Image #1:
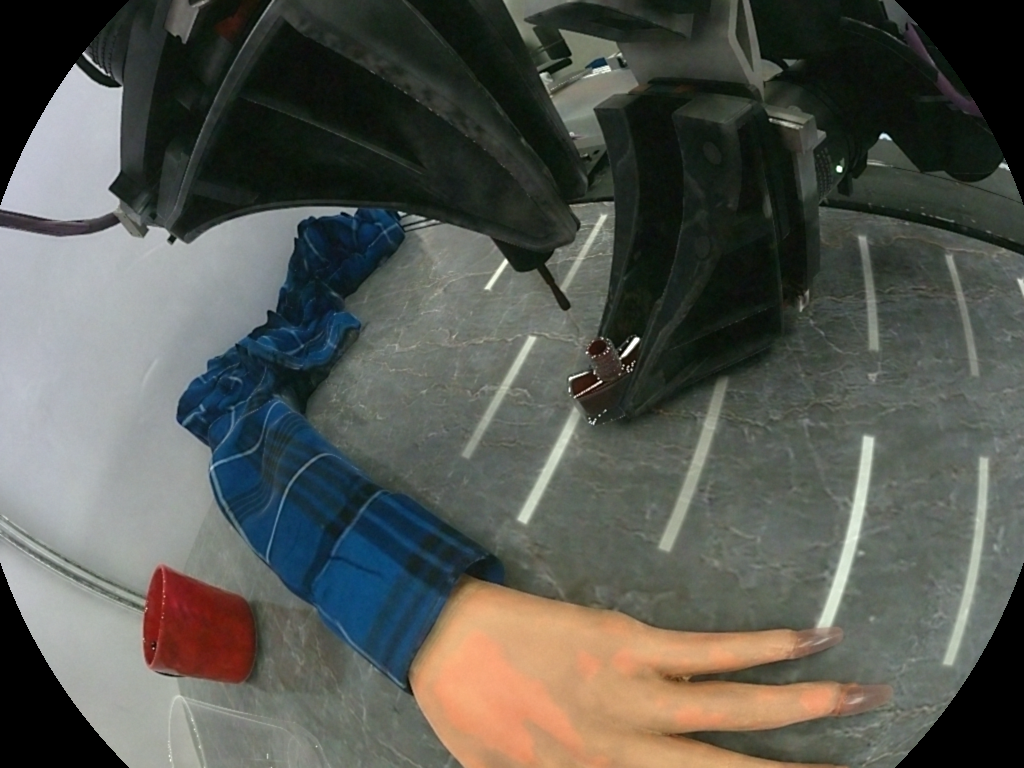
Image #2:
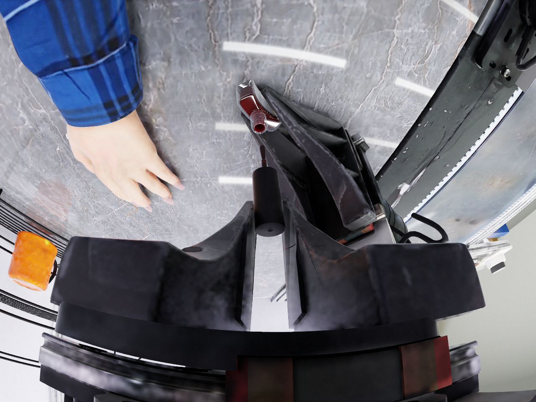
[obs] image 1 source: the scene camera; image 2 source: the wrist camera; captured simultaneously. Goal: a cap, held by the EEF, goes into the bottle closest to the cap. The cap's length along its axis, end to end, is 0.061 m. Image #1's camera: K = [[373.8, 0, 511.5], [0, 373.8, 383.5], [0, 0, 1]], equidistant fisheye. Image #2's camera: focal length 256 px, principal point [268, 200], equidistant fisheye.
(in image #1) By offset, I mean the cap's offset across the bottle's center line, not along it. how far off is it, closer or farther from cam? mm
farther, 2 mm
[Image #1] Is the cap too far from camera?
Yes
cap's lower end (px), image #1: [566, 308]
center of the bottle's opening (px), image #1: [597, 347]
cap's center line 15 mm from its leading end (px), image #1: [547, 278]
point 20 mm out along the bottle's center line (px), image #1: [578, 313]
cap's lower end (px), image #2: [262, 146]
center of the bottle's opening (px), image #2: [259, 128]
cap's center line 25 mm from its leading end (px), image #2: [264, 175]
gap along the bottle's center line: 23 mm
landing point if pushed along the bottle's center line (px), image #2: [259, 124]
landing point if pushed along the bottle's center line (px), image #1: [589, 346]
